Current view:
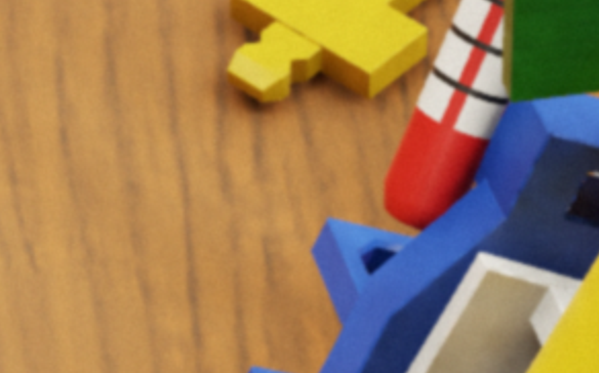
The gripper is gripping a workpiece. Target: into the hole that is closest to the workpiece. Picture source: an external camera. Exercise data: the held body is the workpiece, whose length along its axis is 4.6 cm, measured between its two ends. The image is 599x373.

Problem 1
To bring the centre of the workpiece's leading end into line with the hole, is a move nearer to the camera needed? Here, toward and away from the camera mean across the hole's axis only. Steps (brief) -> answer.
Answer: Leading end at (411, 220), hole at (405, 272)
Gap along the axis ≈ 9.8 mm
Pushed straight in, it lands at (372, 292)
Its miss has a component of 33.0 px nearer to the camera
Scale that way ≈ 4.18 px/mm
Offset = 33.0 / 4.18 = 7.9 mm
Final answer: no
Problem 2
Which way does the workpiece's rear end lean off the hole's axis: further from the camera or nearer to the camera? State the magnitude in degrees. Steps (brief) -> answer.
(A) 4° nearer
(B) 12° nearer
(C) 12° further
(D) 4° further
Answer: If it were straight, the workpiece would be seen about 64° from end-on
It's seen about 76° from end-on
Its rear end leans 76 - 64 = 12° further from the camera, so its leading end points nearer to the camera
Final answer: C
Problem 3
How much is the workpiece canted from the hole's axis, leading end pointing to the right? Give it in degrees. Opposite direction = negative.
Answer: +5
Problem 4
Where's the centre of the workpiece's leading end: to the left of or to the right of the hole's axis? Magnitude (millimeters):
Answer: left, 2.1 mm
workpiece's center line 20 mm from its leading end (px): (485, 52)
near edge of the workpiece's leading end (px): (407, 227)
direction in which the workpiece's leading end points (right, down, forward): [-0.39, 0.90, 0.21]
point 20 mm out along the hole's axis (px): (484, 126)
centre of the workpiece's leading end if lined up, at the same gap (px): (444, 201)
